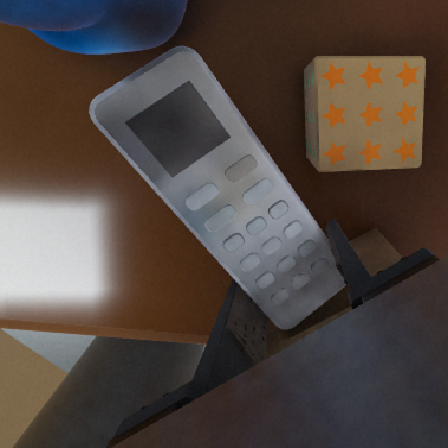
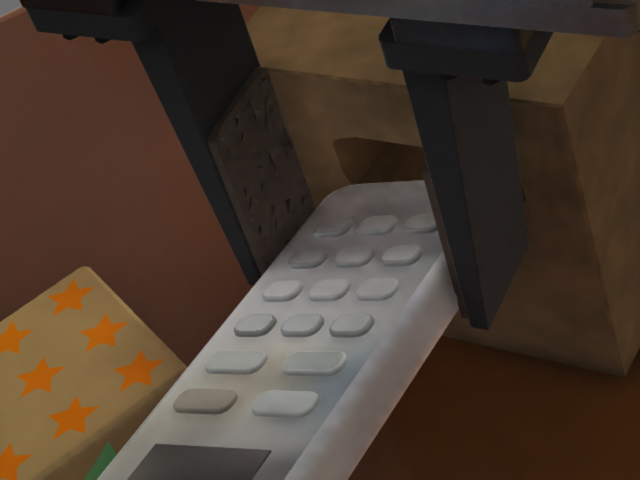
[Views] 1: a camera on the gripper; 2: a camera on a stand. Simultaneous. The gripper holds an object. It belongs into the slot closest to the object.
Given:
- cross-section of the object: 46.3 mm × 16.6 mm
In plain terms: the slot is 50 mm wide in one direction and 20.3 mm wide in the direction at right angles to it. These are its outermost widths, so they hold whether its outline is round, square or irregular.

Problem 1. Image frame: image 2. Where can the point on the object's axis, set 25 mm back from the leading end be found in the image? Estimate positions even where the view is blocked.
(381, 261)
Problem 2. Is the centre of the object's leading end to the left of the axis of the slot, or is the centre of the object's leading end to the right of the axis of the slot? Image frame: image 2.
Right
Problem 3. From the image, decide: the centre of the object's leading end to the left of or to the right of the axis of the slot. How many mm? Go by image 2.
Right, 2.2 mm
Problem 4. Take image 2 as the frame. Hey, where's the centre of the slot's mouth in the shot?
(428, 178)
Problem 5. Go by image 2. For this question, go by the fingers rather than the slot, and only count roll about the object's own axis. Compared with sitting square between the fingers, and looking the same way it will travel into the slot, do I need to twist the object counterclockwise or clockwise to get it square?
clockwise
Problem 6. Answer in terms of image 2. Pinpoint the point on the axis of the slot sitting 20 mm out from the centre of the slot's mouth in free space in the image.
(389, 237)
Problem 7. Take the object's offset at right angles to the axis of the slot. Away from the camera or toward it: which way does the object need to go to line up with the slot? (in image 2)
toward
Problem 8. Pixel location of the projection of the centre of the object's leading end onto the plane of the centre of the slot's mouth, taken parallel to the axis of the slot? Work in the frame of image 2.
(431, 191)
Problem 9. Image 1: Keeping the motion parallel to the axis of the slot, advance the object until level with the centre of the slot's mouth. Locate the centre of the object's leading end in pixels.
(319, 305)
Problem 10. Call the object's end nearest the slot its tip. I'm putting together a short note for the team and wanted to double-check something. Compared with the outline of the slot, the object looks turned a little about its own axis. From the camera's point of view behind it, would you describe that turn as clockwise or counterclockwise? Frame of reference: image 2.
Counterclockwise
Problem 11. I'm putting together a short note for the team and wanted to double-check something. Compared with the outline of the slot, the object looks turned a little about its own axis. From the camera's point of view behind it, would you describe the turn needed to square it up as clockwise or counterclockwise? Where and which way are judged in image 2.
Clockwise
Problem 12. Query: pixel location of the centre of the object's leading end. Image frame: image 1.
(316, 300)
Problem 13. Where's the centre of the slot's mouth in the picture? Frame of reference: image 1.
(319, 309)
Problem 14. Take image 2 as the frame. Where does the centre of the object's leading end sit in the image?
(425, 201)
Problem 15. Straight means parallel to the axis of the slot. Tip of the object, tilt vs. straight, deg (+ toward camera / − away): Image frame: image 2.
-13°
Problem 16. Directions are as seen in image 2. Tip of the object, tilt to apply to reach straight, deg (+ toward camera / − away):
13°
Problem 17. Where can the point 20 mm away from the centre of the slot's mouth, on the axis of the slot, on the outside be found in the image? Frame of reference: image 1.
(302, 279)
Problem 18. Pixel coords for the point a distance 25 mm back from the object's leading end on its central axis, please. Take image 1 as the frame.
(292, 269)
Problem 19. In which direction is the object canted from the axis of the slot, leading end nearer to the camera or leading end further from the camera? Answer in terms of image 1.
Further
